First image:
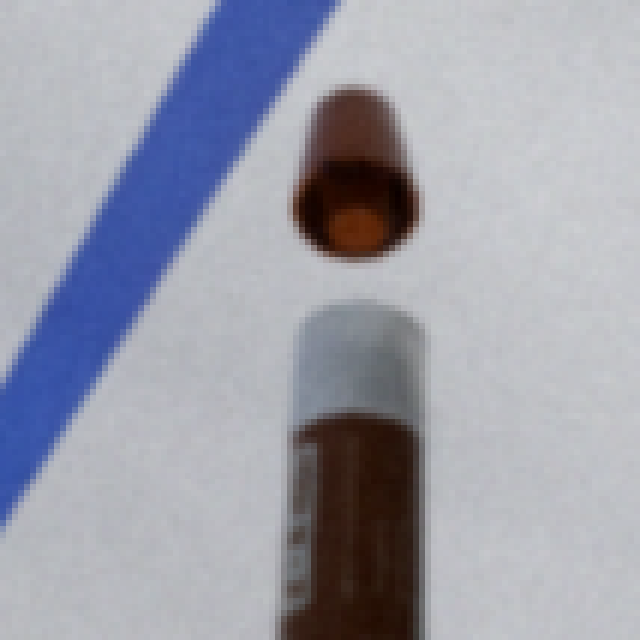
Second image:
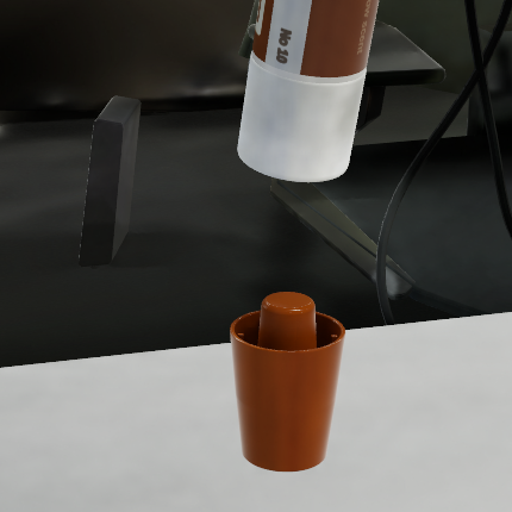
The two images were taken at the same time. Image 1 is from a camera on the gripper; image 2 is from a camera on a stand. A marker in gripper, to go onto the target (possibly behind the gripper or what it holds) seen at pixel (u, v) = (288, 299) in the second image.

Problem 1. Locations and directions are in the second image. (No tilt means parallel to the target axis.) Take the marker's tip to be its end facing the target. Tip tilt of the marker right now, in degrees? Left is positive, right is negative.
+7°
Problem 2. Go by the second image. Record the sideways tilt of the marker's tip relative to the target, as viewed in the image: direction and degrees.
Left, 7°
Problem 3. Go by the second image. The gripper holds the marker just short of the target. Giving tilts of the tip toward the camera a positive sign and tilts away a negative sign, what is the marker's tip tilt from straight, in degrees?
-9°
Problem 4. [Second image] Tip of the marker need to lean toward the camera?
Yes
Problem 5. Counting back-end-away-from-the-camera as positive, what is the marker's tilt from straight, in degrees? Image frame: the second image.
-9 degrees
